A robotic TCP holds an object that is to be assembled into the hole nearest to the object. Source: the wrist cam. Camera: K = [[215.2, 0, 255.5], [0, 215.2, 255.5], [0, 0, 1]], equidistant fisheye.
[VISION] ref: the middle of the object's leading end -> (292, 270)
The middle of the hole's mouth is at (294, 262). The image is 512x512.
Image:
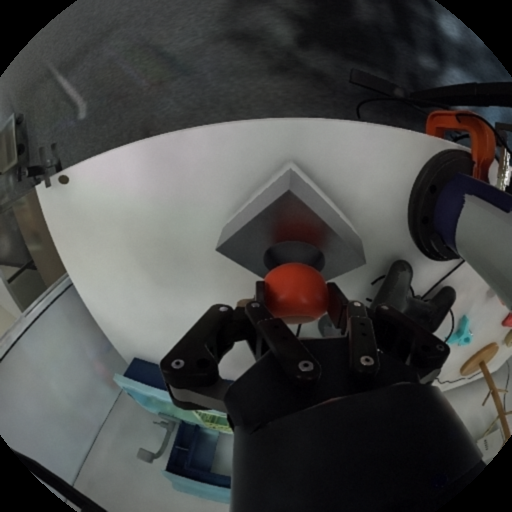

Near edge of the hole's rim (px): (295, 240)
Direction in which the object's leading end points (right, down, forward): [0.03, -0.86, 0.50]
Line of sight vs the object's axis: 64°
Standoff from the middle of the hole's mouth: 9 mm
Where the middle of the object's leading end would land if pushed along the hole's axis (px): (293, 262)

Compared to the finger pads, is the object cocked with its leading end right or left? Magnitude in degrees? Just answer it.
0°

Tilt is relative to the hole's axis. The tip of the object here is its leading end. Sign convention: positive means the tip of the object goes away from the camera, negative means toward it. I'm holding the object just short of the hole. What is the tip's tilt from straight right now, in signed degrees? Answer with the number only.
-9

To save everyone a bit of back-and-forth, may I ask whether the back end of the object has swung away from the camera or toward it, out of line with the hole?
Away

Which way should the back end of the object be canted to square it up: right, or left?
It should be canted left.

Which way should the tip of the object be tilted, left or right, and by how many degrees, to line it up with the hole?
Right, 6 degrees
